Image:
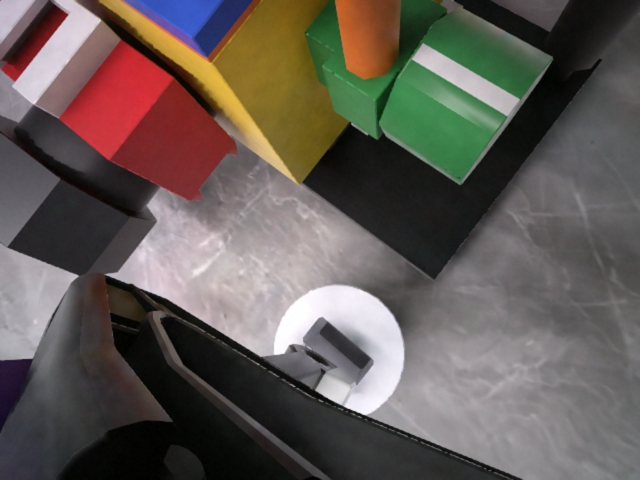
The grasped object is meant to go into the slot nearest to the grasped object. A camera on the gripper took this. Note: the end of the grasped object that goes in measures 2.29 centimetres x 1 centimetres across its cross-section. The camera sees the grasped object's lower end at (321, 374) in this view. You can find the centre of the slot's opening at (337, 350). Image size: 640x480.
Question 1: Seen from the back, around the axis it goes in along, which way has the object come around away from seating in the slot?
Counterclockwise
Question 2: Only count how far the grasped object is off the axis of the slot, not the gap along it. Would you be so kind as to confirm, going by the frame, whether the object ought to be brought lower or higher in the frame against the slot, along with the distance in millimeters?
Higher, 7.0 mm
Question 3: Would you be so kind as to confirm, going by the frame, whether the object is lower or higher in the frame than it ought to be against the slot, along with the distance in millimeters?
Lower, 7.0 mm
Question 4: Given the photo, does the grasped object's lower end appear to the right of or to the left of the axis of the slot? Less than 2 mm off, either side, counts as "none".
left
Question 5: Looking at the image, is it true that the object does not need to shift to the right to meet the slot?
No
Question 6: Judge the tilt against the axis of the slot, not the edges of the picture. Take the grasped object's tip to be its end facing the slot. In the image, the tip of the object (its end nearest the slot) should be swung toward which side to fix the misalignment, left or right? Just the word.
left
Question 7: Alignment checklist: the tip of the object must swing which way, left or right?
left
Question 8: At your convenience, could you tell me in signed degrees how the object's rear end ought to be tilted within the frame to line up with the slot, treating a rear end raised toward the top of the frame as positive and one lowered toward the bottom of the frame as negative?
-4°
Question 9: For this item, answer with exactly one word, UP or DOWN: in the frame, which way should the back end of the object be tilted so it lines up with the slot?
DOWN
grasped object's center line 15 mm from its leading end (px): (309, 378)
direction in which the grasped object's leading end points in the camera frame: [0.24, 0.22, 0.95]
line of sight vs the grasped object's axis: 14 degrees
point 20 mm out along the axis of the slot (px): (329, 358)
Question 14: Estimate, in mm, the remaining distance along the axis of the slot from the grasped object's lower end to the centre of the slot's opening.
Can't tell exactly when looking along the axis: probably 0 to 15 mm. A look from the side would help.
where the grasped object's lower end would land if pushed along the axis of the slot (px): (323, 372)
